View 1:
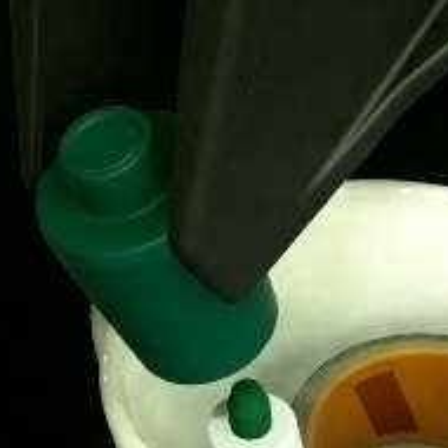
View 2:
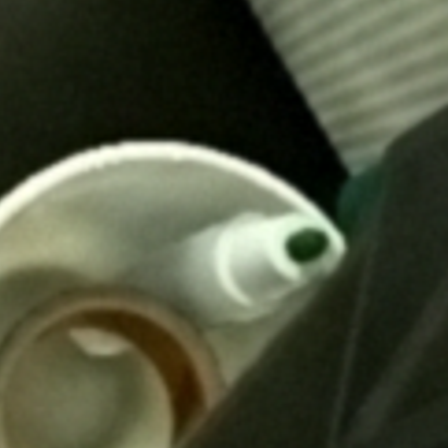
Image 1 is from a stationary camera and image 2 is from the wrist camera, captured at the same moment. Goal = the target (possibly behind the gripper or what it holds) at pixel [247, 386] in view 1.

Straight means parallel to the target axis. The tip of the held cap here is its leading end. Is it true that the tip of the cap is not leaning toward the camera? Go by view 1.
Yes
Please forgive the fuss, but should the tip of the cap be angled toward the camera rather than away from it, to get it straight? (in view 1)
Yes
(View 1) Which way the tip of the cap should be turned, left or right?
It should be turned to the left.
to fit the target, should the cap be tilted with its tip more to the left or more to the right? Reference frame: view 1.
left
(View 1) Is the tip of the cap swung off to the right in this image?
Yes.
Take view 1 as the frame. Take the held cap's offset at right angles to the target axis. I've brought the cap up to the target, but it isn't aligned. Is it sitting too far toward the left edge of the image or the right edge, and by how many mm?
The left edge, 4 mm
